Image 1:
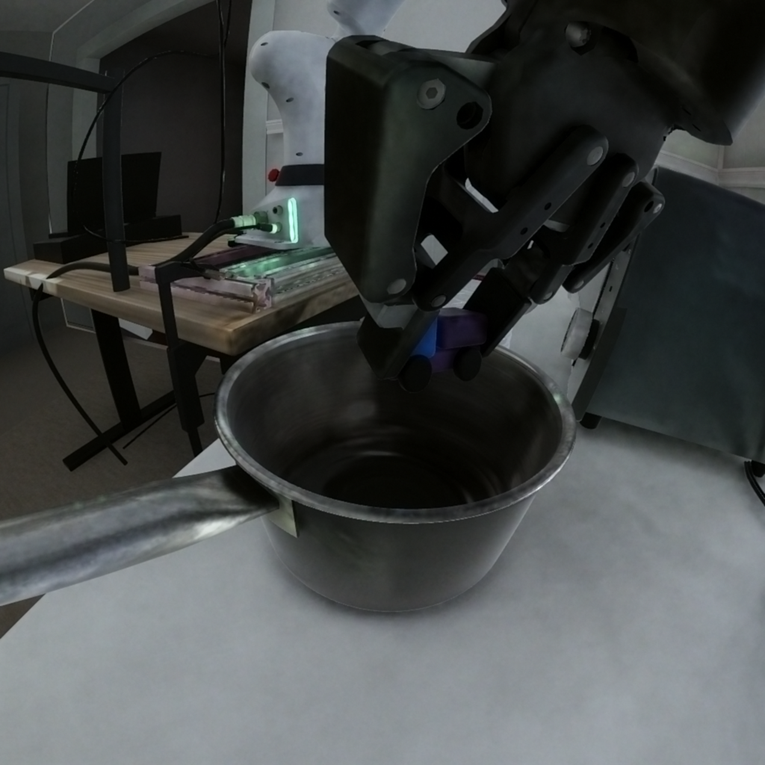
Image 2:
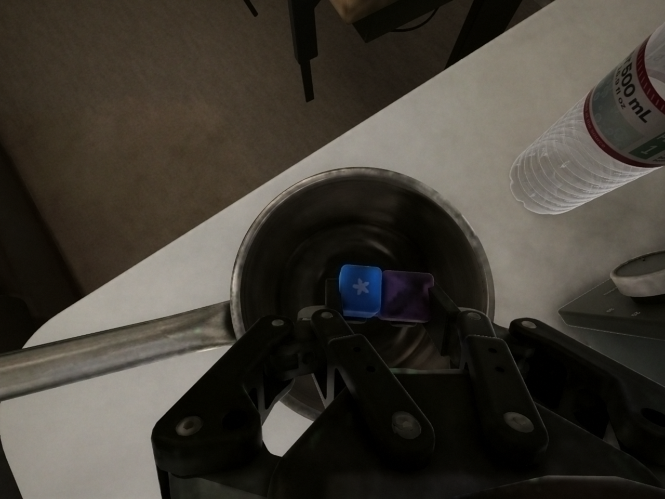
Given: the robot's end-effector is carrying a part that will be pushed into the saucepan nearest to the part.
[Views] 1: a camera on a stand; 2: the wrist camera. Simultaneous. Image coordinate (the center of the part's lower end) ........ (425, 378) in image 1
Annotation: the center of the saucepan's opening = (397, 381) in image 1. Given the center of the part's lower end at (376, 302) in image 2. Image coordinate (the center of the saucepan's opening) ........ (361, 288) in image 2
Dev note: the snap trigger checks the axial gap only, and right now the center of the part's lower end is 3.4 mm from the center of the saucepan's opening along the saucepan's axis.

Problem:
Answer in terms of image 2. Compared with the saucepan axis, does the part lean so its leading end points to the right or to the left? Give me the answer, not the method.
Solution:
Left
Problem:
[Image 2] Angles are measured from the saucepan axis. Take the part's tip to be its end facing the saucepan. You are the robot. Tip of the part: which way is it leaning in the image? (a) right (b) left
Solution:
b
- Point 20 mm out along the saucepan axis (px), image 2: (364, 284)
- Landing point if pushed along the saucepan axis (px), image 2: (375, 302)
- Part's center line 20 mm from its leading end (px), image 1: (428, 332)
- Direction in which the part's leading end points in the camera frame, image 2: [-0.05, 0.35, 0.93]
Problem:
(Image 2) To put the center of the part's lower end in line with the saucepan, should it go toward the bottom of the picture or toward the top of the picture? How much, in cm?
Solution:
Up, 0.84 cm
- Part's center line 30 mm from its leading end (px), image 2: (387, 290)
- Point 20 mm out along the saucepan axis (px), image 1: (401, 338)
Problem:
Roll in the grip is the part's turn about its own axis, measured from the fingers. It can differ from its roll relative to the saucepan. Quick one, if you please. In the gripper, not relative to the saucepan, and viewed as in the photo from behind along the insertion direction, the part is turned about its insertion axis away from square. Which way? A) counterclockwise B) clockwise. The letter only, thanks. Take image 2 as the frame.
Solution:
B
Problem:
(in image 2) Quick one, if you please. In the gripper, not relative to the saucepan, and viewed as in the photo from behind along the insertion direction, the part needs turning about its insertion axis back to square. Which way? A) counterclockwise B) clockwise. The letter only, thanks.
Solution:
A
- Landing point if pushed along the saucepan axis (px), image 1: (424, 385)
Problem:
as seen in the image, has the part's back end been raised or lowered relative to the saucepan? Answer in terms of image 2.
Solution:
it's been raised.
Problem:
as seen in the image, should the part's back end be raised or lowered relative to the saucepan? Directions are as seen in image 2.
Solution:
it should be lowered.
